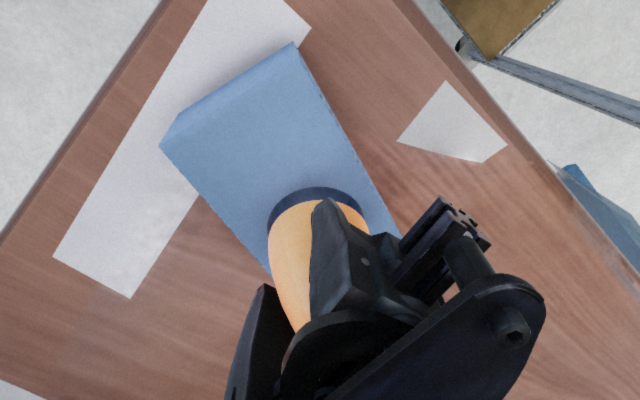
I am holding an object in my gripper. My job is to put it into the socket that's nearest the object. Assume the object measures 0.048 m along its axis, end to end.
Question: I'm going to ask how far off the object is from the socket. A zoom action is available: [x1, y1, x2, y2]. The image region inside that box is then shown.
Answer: [240, 150, 410, 320]
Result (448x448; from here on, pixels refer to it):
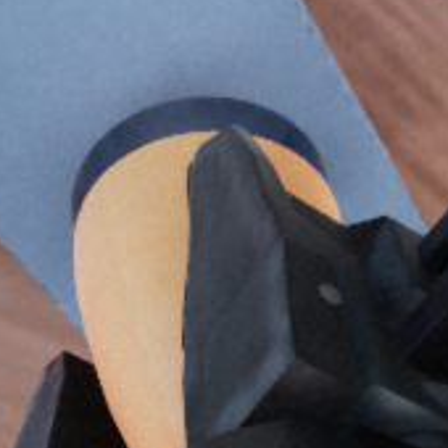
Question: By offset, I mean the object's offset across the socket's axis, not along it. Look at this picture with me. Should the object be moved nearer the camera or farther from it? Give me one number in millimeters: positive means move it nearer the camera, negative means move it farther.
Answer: -4 mm
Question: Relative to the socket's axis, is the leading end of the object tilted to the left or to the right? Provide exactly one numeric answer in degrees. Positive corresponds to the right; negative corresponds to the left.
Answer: 1
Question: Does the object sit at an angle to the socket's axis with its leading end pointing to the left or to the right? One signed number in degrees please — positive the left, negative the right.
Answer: -1
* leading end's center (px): (207, 238)
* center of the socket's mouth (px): (201, 208)
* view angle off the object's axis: 37 degrees
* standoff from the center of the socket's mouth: 13 mm
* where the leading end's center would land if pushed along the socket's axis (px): (197, 187)
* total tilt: 1 degree
